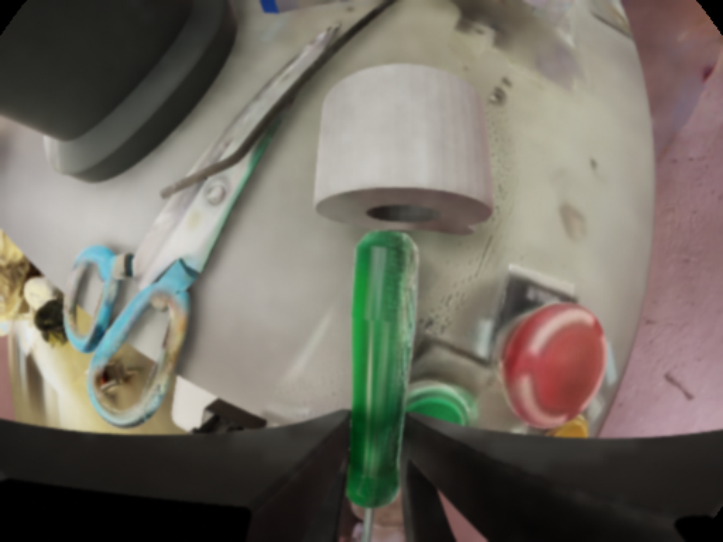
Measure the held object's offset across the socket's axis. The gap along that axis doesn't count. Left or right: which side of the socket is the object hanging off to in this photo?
left
